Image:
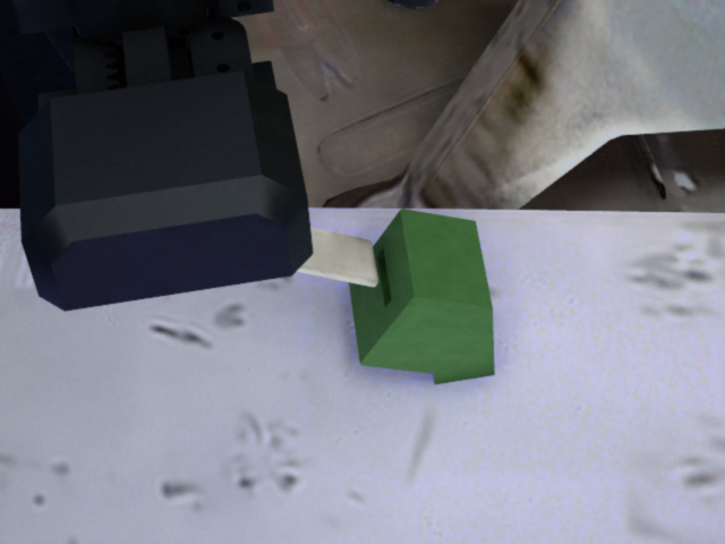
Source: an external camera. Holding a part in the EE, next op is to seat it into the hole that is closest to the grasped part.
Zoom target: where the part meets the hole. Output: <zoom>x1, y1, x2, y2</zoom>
<zoom>280, 190, 440, 350</zoom>
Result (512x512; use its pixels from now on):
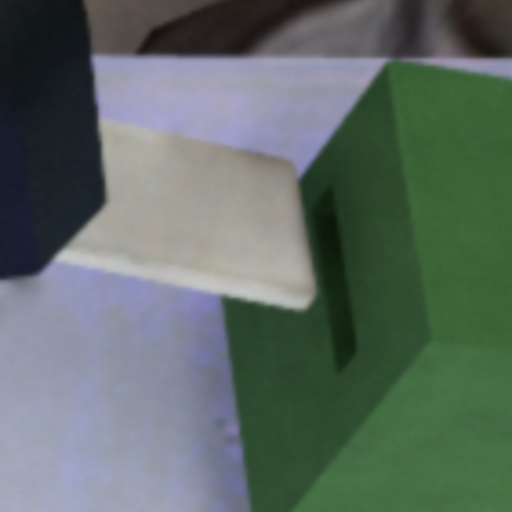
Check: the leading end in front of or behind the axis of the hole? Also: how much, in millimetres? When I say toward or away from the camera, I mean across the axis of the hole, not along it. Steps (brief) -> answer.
Leading end at [302, 235], hole at [334, 278]
Gap along the axis ≈ 5.7 mm
Pushed straight in, it lands at [355, 243]
Its miss has a component of 15.1 px toward the viewer
Scale that way ≈ 4.2 px/mm
Offset = 15.1 / 4.2 = 3.6 mm
Answer: 3.6 mm in front
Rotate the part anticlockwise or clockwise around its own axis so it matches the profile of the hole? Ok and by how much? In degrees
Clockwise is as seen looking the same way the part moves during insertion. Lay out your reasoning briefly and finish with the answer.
Across its leading end, its midline runs from [290, 166] to [315, 307]
Matched to the hole, that would run from [294, 161] to [311, 311]
So it's rolled about 5° anticlockwise
Answer: 5° clockwise
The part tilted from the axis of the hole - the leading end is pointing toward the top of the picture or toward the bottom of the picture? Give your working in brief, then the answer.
Leading end at [302, 235]
20 mm back along its center line: [119, 197]
If it were straight, that would be at [115, 207]
The difference has a component of 11.0 px toward the top of the picture
At about 10.36 px/mm, that's 11.0 / 10.36 = 1.1 mm
Its rear end leans asin(1.1 / 20) = 3° that way, so its leading end points toward the bottom of the picture
Answer: down
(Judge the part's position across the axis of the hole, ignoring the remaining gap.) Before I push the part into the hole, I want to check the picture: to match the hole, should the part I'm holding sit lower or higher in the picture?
lower
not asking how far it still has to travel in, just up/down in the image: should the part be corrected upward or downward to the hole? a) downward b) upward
a
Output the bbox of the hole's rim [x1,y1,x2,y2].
[311, 182, 357, 377]
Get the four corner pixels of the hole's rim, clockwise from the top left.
[331, 182], [357, 351], [337, 377], [311, 208]
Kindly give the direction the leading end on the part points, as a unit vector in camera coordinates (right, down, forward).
[0.89, 0.18, 0.42]
